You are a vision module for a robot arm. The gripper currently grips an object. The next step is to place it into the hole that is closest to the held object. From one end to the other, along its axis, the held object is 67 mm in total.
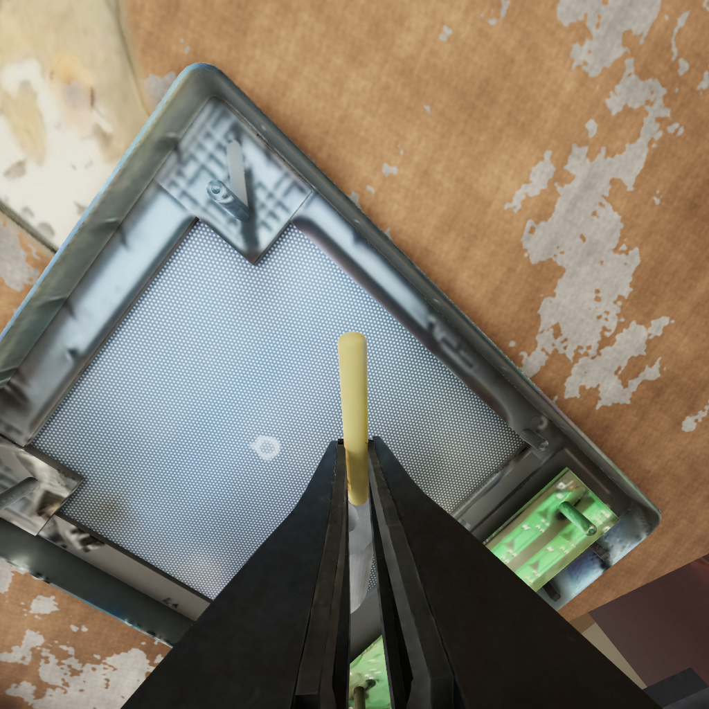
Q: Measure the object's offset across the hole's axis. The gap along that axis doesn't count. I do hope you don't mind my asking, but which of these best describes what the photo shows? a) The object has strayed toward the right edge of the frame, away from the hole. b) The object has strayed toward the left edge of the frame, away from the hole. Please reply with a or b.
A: a

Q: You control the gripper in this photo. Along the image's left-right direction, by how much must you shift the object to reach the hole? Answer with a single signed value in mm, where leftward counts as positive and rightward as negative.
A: +5 mm

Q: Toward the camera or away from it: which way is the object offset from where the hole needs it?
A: Toward

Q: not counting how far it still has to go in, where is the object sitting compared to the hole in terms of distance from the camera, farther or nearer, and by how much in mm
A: nearer, 3 mm

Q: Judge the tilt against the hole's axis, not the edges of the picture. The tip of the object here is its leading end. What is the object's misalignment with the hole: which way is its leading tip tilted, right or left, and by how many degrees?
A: Right, 5 degrees

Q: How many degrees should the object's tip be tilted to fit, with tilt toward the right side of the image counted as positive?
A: -5°

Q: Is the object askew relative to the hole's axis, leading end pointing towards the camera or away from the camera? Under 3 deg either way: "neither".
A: neither
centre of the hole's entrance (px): [343, 517]
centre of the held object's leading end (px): [358, 498]
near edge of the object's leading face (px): [357, 508]
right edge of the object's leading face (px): [367, 499]
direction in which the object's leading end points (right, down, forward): [0.03, 0.90, 0.44]
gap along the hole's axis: 16 mm
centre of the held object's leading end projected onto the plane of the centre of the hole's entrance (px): [355, 524]
